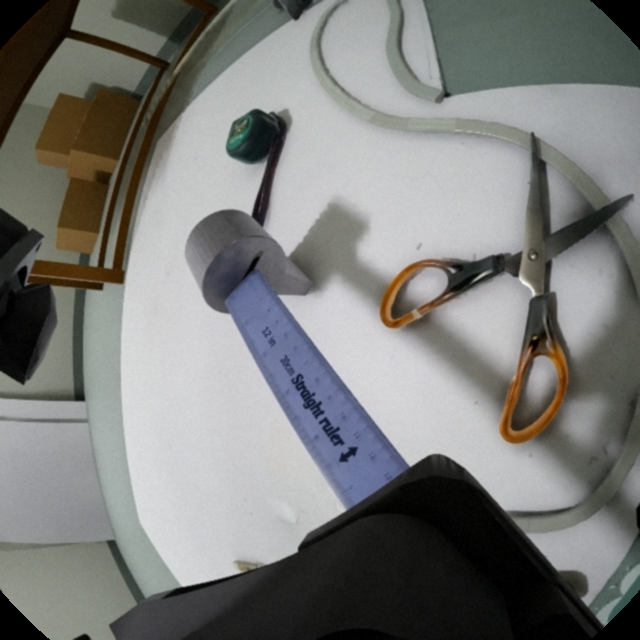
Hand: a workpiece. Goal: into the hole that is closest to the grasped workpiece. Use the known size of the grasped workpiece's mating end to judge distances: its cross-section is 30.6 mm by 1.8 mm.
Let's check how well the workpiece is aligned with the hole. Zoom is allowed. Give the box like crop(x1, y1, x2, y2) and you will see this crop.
crop(140, 230, 370, 460)
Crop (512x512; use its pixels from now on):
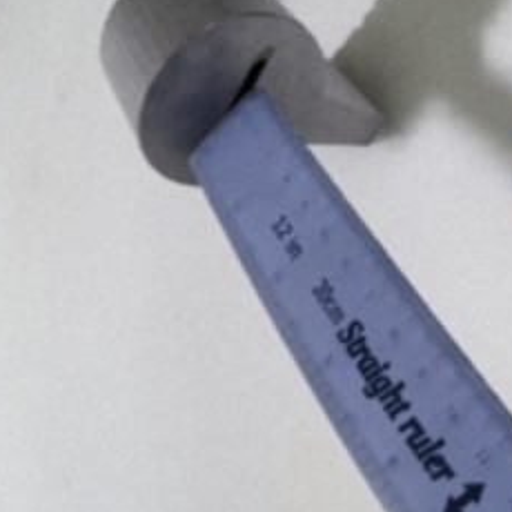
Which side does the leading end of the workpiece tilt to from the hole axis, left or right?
Right
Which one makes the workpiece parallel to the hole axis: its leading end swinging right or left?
Left
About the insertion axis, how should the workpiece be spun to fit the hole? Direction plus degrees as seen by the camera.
CCW 20°
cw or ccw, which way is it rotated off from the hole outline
cw
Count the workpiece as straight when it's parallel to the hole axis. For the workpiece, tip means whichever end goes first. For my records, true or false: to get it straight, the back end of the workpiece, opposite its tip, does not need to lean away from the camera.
False
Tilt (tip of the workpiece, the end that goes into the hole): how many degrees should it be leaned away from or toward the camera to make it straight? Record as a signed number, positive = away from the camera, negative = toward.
-5°
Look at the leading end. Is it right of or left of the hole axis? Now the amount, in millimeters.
Left, 5.7 mm
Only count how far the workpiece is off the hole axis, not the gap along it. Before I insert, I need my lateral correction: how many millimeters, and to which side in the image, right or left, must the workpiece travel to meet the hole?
5.7 mm, right
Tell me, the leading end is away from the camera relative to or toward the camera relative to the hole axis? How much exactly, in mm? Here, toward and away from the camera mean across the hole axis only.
Away, 0.3 mm
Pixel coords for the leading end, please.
(222, 121)
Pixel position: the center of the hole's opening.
(236, 107)
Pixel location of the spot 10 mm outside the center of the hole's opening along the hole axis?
(251, 127)
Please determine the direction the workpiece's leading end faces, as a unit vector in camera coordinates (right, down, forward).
[-0.52, -0.62, 0.59]
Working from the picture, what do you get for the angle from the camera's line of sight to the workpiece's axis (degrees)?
39 degrees
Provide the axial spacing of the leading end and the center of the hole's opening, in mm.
1.0 mm
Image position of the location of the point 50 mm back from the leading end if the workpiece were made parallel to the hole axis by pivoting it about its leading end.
(307, 243)
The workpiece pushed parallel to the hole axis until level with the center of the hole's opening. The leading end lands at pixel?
(220, 119)
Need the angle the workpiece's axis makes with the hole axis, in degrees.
6 degrees
